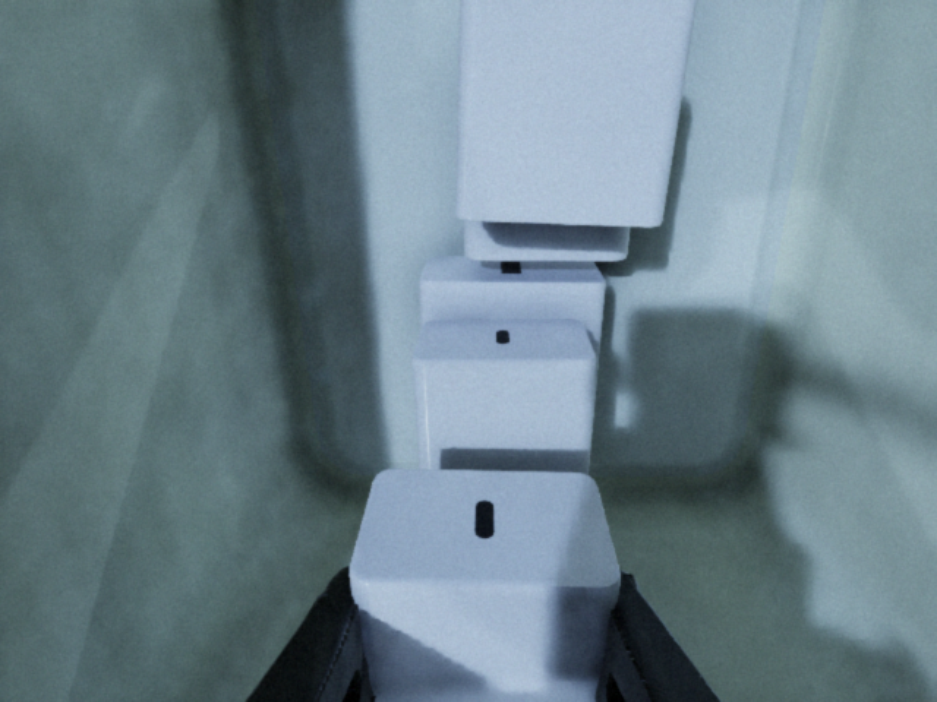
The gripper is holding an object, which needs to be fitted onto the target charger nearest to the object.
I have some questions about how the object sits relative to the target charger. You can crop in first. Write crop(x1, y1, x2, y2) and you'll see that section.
crop(210, 242, 670, 702)
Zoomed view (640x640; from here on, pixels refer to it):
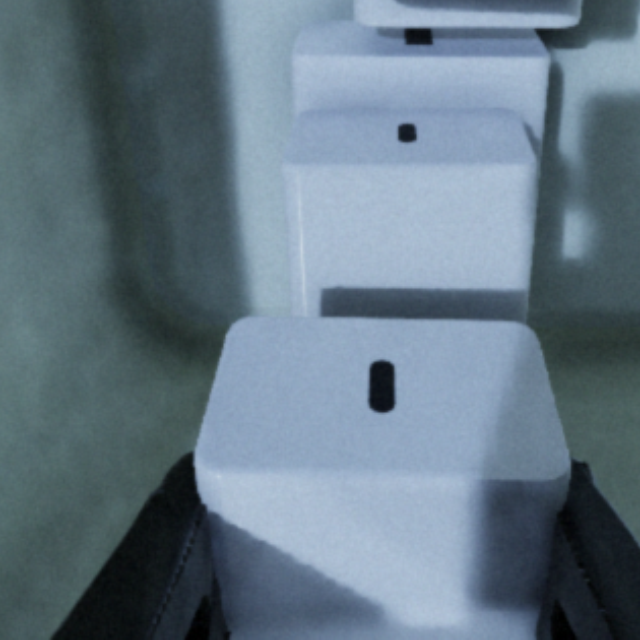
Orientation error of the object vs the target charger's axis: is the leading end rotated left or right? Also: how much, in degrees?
Left, 1°
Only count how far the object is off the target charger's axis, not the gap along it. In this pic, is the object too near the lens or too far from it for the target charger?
Too far
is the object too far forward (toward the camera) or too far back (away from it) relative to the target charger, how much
too far back, 9.8 mm
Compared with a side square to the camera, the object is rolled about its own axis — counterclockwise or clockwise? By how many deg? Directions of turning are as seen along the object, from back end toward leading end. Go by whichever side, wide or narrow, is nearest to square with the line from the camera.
Clockwise, 1°
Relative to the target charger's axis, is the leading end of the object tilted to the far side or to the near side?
Near side
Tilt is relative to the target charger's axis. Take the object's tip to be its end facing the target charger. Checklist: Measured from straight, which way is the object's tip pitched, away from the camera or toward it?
The tip is pitched 3° toward the camera.
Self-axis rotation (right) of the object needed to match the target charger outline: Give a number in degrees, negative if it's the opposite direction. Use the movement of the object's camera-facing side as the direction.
-2
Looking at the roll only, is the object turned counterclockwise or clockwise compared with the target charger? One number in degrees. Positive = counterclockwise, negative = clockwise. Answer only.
-2
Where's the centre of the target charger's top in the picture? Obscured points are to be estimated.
(408, 284)
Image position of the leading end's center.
(379, 436)
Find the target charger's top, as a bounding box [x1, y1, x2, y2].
[283, 164, 534, 392]
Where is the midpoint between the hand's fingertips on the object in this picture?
(379, 489)
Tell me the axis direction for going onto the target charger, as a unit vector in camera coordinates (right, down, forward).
[0.04, -0.39, 0.92]
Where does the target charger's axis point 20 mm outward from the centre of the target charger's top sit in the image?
(409, 362)
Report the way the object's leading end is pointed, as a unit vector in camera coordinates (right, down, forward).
[0.03, -0.44, 0.90]
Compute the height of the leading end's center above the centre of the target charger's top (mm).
23.8 mm
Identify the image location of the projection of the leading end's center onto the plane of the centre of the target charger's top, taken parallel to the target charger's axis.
(382, 334)
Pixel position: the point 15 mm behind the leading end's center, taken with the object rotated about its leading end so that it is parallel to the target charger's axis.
(377, 523)
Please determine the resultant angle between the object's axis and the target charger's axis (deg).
3°
